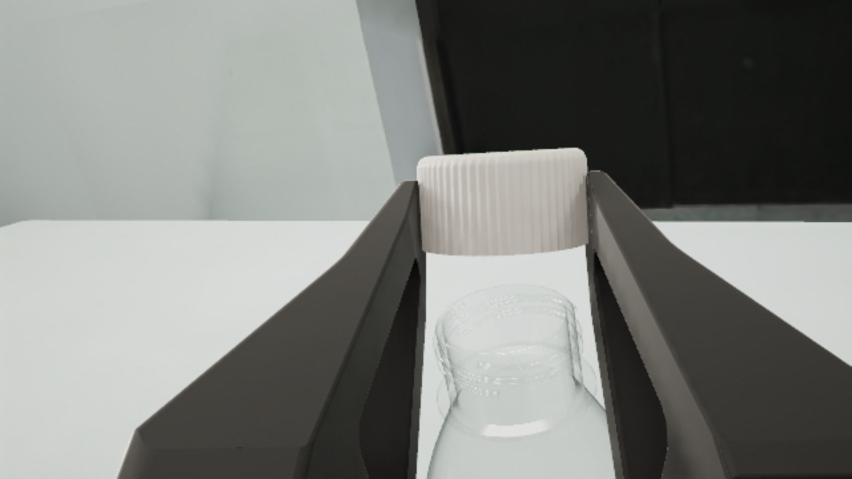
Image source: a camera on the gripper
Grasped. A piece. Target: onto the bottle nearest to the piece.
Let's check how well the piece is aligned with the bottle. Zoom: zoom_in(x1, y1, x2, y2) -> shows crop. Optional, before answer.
zoom_in(380, 60, 720, 400)
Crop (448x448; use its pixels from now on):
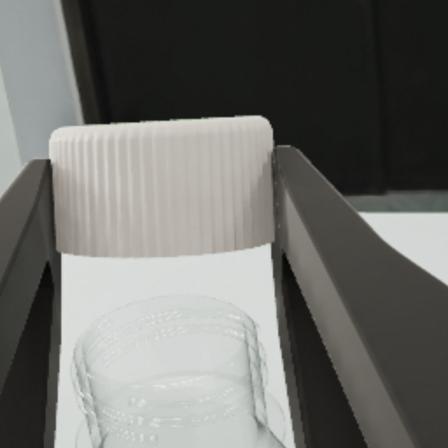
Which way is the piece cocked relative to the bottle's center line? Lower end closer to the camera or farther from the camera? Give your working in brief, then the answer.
If it were straight, the piece would be seen about 65° from end-on
It's seen about 83° from end-on
Its rear end leans 83 - 65 = 18° farther from the camera, so its lower end points closer to the camera
Final answer: closer
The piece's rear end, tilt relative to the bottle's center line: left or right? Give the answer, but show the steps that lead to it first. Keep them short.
Lower end at x=164, y=241
10 mm back along its center line: x=161, y=171
If it were straight, that would be at x=154, y=176
The difference has a component of 8.2 px right
At about 7.19 px/mm, that's 8.2 / 7.19 = 1.1 mm
Its rear end leans asin(1.1 / 10) = 6° that way, so its lower end points left
Final answer: right
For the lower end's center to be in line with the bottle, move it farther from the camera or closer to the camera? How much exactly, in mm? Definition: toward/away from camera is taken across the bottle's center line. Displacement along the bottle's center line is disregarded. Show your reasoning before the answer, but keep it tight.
Lower end at x=164, y=241, bottle at x=163, y=337
Gap along the axis ≈ 15.6 mm
Pushed straight on, it lands at x=179, y=336
Its miss has a component of 1.2 px closer to the camera
Scale that way ≈ 3.38 px/mm
Offset = 1.2 / 3.38 = 0.4 mm
Final answer: 0.4 mm farther
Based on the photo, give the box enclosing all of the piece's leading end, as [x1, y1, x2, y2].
[53, 228, 277, 258]
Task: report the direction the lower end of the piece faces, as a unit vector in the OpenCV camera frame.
[0.06, 0.99, 0.12]
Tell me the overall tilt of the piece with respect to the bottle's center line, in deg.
18
